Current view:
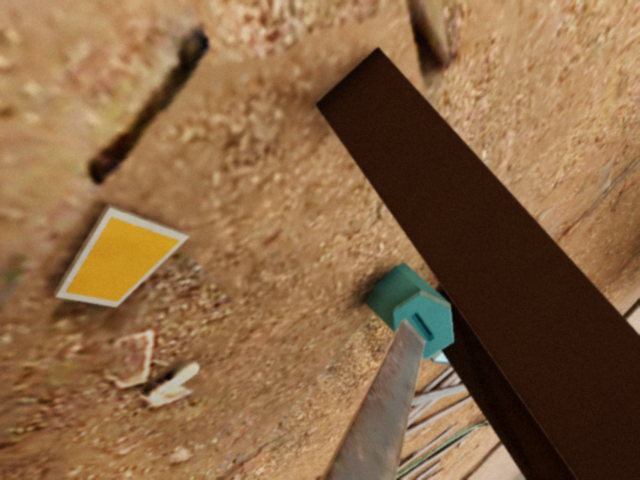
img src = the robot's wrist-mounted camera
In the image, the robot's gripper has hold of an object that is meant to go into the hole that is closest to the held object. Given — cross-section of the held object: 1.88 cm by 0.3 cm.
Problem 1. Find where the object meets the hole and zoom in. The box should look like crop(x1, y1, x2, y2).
crop(360, 290, 460, 390)
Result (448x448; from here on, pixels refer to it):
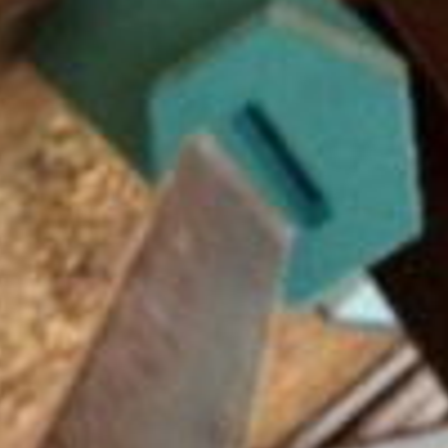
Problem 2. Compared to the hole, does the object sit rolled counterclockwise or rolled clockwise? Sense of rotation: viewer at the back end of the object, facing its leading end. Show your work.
Across its leading end, its midline runs from [193, 131] to [287, 235]
Matched to the hole, that would run from [200, 126] to [280, 240]
So it's rolled about 7° counterclockwise
Answer: Counterclockwise
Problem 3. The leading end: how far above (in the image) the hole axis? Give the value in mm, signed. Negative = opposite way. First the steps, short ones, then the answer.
Leading end at [240, 183], hole at [281, 165]
Gap along the axis ≈ 26.8 mm
Pushed straight in, it lands at [251, 144]
Its miss has a component of 20.0 px up in the image
Scale that way ≈ 6.66 px/mm
Offset = 20.0 / 6.66 = 3.0 mm
Answer: 3.0
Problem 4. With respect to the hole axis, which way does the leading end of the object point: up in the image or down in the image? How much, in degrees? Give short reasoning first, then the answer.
Leading end at [240, 183]
50 mm back along its center line: [209, 271]
If it were straight, that would be at [213, 277]
The difference has a component of 5.6 px up in the image
At about 8.54 px/mm, that's 5.6 / 8.54 = 0.7 mm
Its back end leans asin(0.7 / 50) = 1° that way, so its leading end points down in the image
Answer: 1 deg down
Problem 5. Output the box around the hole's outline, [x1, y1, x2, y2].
[227, 99, 336, 232]
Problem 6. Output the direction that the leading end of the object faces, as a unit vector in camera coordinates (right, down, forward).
[0.25, -0.03, 0.97]
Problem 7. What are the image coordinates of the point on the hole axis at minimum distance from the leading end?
[272, 206]
